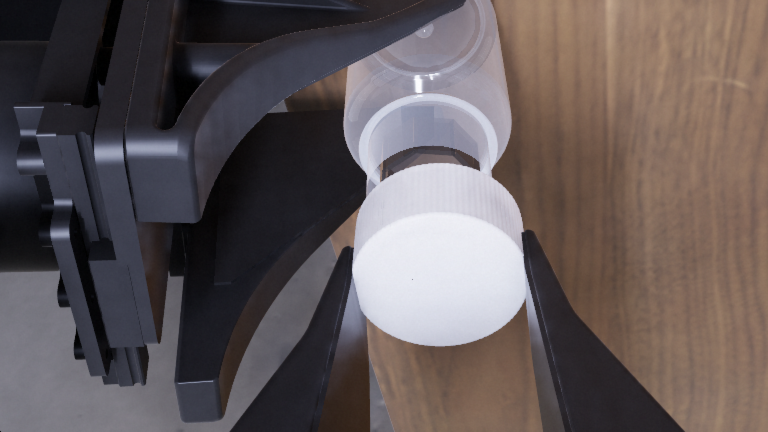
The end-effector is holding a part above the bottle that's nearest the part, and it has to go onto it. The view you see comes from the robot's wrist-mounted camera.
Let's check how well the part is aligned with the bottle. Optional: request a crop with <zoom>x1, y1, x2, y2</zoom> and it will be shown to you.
<zoom>260, 0, 640, 380</zoom>
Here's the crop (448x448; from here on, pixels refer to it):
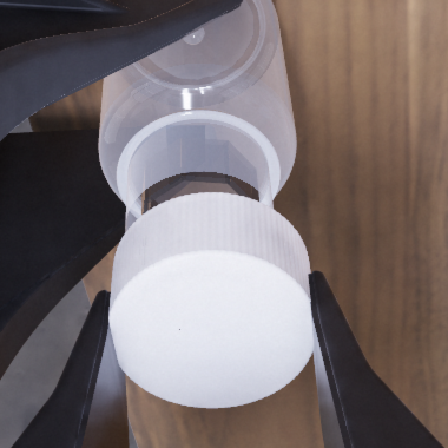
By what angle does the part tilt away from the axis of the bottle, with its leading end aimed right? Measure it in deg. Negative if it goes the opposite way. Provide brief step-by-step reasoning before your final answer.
Leading end at (210, 272)
10 mm back along its center line: (211, 307)
If it were straight, that would be at (212, 311)
The difference has a component of 1.3 px left
At about 5.52 px/mm, that's 1.3 / 5.52 = 0.2 mm
Its back end leans asin(0.2 / 10) = 1° that way, so its leading end points right
Final answer: 1
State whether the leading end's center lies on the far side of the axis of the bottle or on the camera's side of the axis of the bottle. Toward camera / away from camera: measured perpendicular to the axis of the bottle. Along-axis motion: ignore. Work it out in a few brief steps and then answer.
Leading end at (210, 272), bottle at (200, 221)
Gap along the axis ≈ 25.9 mm
Pushed straight on, it lands at (206, 184)
Its miss has a component of 36.8 px towards the camera
Scale that way ≈ 3.56 px/mm
Offset = 36.8 / 3.56 = 10.3 mm
Final answer: Camera's side
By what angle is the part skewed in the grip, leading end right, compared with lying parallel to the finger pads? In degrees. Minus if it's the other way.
0
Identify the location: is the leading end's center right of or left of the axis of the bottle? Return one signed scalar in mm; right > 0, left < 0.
1.6
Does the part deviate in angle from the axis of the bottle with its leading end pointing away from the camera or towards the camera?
Away
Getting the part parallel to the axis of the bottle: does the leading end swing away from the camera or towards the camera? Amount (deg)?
7° towards
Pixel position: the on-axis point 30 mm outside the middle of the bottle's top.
(204, 326)
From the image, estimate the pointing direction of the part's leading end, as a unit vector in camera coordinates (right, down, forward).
[0.04, -0.61, 0.79]
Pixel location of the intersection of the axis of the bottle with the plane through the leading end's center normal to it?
(204, 310)
